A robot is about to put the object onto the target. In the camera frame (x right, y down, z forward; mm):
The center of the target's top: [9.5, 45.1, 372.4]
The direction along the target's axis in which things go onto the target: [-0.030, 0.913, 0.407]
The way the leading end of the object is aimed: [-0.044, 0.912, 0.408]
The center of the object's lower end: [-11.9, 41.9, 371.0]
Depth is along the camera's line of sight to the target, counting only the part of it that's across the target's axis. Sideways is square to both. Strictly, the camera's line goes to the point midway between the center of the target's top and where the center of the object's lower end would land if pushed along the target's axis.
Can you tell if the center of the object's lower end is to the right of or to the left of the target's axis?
Left

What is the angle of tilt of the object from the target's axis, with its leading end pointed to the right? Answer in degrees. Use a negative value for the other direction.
-1

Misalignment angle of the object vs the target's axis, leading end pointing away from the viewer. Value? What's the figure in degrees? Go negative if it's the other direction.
0
